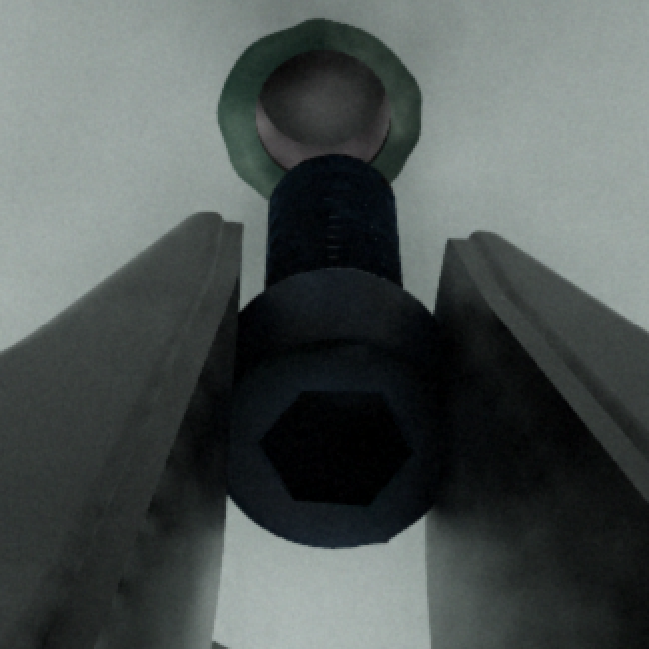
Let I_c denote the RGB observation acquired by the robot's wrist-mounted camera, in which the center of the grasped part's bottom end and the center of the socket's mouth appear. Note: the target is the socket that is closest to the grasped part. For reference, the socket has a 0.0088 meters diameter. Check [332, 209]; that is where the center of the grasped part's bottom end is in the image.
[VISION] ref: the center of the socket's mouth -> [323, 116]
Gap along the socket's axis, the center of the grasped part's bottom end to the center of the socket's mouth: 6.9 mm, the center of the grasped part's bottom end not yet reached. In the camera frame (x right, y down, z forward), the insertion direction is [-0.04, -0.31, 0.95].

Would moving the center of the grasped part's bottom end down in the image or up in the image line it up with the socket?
up
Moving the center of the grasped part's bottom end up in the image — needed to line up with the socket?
yes
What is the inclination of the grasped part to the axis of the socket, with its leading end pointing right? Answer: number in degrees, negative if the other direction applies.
+1
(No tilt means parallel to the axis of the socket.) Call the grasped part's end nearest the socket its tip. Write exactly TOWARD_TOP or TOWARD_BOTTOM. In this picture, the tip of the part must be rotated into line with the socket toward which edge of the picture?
TOWARD_BOTTOM
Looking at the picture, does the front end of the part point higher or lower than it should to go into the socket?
higher
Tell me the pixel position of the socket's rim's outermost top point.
[322, 48]
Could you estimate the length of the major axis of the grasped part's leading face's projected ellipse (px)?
129 px
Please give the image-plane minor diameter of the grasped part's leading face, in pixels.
116 px
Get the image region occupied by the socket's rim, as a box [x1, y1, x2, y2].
[254, 48, 392, 183]
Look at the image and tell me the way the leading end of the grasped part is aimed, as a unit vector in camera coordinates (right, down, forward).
[-0.03, -0.46, 0.89]
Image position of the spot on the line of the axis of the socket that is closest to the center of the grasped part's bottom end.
[325, 142]
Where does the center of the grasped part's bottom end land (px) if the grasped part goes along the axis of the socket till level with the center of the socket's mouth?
[330, 181]
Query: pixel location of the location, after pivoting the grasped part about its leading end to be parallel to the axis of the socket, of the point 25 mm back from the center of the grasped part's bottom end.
[341, 342]
